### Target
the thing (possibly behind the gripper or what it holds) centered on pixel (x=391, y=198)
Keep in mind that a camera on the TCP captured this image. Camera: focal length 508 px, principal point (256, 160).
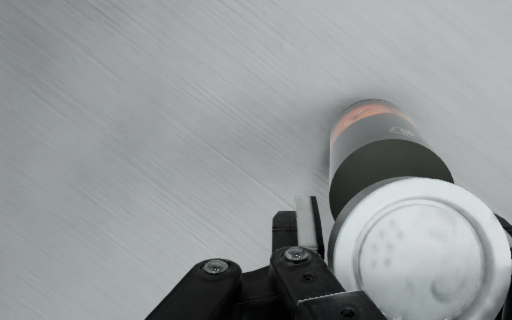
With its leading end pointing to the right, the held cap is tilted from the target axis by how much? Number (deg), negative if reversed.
-11
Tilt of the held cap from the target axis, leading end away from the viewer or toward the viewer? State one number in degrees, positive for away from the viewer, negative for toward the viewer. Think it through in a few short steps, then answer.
Leading end at (407, 256)
10 mm back along its center line: (418, 264)
If it were straight, that would be at (413, 275)
The difference has a component of 8.6 px toward the viewer
At about 3.9 px/mm, that's 8.6 / 3.9 = 2.2 mm
Its rear end leans asin(2.2 / 10) = 13° that way, so its leading end points away from the viewer
=> +13
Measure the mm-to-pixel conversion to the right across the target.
3.1
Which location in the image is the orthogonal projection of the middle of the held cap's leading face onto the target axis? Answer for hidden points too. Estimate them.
(408, 254)
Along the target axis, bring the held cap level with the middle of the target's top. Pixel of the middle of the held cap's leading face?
(390, 200)
